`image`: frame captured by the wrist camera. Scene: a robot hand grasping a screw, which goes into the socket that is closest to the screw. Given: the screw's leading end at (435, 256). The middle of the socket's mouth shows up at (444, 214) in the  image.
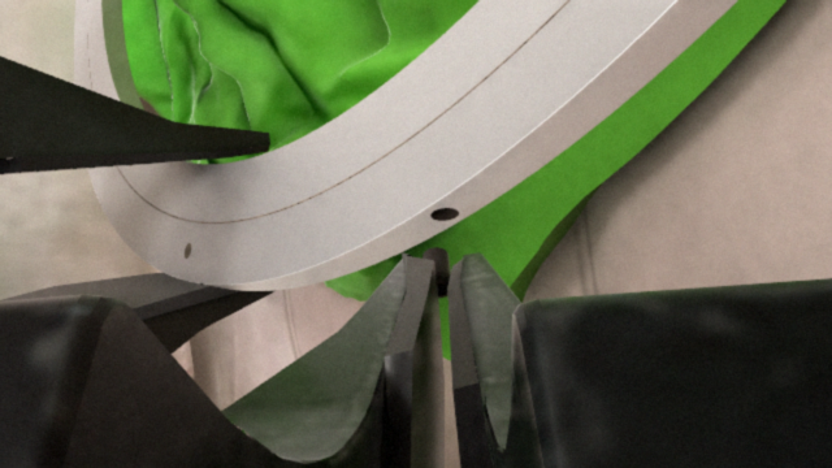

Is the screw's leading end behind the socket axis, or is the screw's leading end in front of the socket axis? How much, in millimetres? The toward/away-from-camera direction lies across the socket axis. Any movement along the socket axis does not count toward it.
5.3 mm behind
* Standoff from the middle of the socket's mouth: 4.7 mm
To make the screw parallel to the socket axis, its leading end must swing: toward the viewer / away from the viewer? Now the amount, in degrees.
19.7 degrees toward
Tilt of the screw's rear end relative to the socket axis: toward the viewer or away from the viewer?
Toward
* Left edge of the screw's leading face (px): (422, 257)
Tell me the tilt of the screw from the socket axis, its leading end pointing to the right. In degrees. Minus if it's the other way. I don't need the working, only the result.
-0.8
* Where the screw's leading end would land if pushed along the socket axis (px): (433, 229)
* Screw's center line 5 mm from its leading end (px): (438, 279)
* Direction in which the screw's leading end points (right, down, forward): [-0.06, -0.71, 0.70]
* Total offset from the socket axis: 5.7 mm
